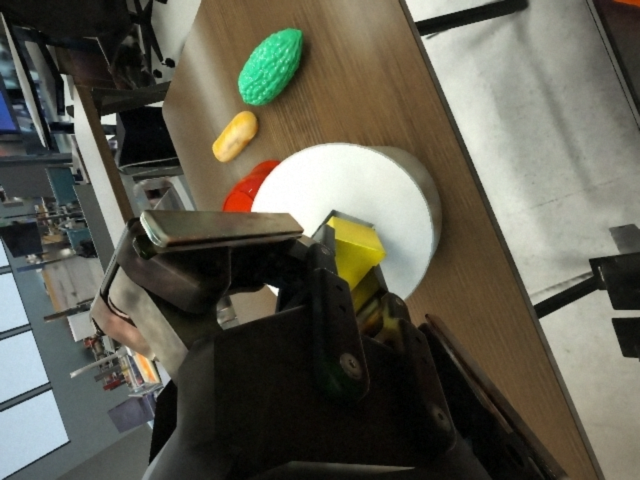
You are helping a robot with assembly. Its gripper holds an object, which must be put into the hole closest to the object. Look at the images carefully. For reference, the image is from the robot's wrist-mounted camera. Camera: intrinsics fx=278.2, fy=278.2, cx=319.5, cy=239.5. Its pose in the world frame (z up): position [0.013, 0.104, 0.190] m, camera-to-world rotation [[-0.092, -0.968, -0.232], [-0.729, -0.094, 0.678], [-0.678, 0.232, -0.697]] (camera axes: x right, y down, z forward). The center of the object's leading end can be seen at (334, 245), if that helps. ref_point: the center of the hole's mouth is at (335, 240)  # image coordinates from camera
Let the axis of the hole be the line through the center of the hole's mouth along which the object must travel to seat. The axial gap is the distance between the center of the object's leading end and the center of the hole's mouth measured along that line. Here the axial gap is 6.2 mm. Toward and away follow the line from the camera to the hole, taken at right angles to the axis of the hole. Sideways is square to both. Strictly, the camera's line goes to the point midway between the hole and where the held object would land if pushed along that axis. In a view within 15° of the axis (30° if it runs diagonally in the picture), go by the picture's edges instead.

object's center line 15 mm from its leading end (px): (335, 255)
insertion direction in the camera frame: [0.19, -0.25, 0.95]
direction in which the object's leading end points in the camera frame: [0.03, -0.37, 0.93]
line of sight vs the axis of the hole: 17°
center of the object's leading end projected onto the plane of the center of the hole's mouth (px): (335, 243)
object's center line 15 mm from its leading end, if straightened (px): (331, 252)
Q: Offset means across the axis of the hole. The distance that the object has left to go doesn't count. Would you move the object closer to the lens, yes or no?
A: Yes
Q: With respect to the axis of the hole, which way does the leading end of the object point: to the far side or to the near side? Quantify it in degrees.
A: near side, 2°
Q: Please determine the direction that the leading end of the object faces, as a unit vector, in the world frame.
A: [0.14, 0.65, -0.75]
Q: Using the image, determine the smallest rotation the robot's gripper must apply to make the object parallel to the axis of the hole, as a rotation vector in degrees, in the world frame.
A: [-9, 7, 4]
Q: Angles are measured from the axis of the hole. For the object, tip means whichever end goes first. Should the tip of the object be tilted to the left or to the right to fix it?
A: The tip should be tilted to the right.
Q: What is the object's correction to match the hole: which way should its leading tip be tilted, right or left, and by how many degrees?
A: Right, 12 degrees
